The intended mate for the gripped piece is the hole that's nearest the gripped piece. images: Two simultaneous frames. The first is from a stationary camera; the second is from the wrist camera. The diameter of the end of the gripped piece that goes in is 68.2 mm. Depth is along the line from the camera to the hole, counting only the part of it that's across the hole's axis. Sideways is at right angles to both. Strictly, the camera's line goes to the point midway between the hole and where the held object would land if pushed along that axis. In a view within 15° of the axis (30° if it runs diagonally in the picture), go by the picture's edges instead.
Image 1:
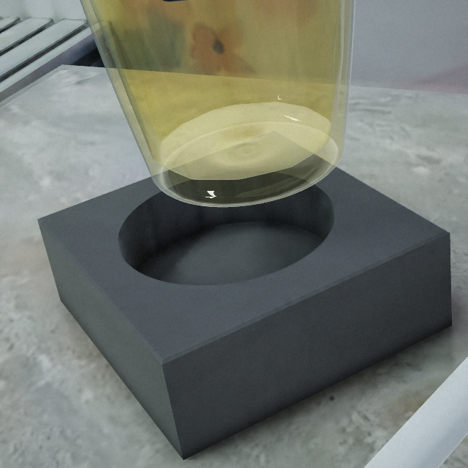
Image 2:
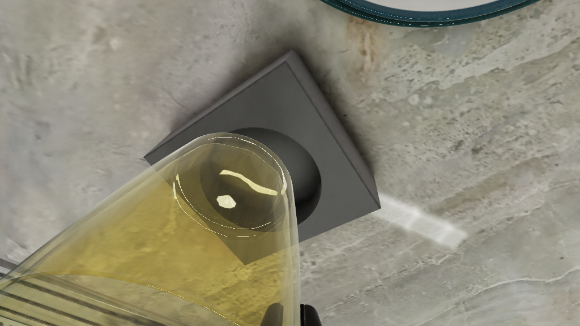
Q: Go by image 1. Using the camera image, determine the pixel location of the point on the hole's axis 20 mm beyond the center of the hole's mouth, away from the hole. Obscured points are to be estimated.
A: (216, 167)
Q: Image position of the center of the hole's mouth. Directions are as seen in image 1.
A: (225, 222)
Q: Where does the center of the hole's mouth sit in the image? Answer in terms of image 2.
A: (259, 184)
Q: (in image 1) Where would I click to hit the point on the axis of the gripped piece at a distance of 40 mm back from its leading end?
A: (228, 40)
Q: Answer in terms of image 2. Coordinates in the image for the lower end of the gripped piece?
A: (233, 186)
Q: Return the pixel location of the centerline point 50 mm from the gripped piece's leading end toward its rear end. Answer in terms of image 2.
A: (197, 261)
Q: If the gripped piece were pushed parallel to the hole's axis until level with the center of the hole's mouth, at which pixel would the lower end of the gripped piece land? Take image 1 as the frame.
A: (254, 204)
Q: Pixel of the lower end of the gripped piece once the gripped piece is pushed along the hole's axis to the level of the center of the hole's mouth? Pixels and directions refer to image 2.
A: (241, 170)
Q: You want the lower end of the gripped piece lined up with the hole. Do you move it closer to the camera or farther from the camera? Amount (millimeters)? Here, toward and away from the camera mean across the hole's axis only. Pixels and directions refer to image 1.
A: Closer, 8.6 mm
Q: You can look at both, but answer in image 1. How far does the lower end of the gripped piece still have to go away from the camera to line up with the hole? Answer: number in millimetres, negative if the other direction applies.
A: -8.6
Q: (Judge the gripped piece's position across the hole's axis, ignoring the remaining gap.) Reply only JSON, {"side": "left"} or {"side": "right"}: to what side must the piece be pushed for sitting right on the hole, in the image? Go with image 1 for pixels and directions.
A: {"side": "left"}
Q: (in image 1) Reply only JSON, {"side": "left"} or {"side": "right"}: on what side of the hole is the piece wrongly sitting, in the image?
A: {"side": "right"}
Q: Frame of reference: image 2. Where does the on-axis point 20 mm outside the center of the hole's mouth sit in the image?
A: (251, 206)
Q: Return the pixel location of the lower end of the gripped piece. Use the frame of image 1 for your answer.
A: (247, 160)
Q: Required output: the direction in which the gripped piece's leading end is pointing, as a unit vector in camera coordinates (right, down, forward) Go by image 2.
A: [0.11, -0.49, 0.86]
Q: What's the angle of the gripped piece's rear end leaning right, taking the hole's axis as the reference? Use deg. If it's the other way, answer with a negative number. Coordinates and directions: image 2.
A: 1
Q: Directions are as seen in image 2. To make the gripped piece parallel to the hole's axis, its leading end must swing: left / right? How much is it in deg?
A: Right, 1°
